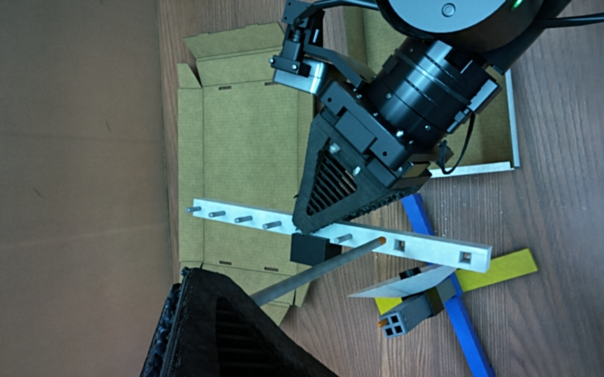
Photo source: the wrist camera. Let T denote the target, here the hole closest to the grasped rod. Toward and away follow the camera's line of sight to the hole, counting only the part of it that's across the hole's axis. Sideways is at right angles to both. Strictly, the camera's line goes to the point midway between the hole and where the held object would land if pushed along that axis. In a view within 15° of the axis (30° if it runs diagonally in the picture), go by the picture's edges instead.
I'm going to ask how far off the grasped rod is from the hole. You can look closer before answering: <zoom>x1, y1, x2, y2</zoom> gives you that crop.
<zoom>330, 180, 430, 280</zoom>
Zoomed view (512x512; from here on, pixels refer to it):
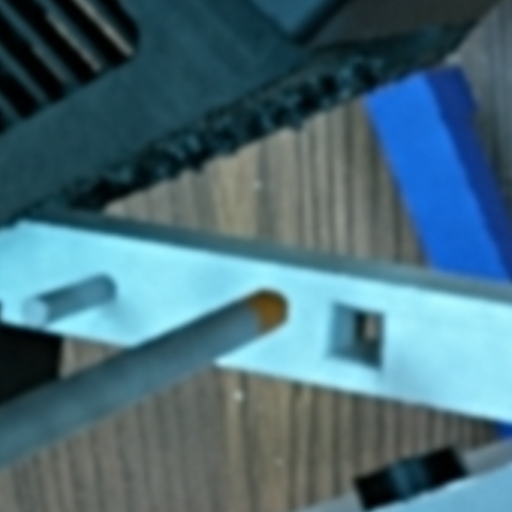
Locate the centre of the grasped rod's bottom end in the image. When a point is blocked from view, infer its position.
(280, 304)
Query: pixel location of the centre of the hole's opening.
(354, 335)
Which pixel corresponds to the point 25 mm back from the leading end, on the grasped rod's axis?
(204, 340)
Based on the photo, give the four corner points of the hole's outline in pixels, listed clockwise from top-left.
(332, 306), (382, 314), (377, 365), (327, 356)
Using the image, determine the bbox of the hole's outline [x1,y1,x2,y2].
[327, 306, 382, 365]
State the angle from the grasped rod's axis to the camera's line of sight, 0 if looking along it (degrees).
22
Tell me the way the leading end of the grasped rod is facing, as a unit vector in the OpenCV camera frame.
[0.49, -0.07, 0.87]
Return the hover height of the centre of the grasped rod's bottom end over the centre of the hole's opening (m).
0.0126
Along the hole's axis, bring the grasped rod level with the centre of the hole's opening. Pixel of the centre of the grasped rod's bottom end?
(316, 290)
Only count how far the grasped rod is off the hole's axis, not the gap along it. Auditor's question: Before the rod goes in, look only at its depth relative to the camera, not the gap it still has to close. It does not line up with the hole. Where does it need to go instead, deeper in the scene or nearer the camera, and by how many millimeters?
Nearer the camera, 2.3 mm
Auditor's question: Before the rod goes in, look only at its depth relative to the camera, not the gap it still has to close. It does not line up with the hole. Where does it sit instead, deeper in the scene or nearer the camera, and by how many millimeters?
Deeper in the scene, 2.3 mm
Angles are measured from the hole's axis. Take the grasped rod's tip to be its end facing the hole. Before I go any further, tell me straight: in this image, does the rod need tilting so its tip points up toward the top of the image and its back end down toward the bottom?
No
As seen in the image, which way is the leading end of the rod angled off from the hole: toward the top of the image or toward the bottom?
top
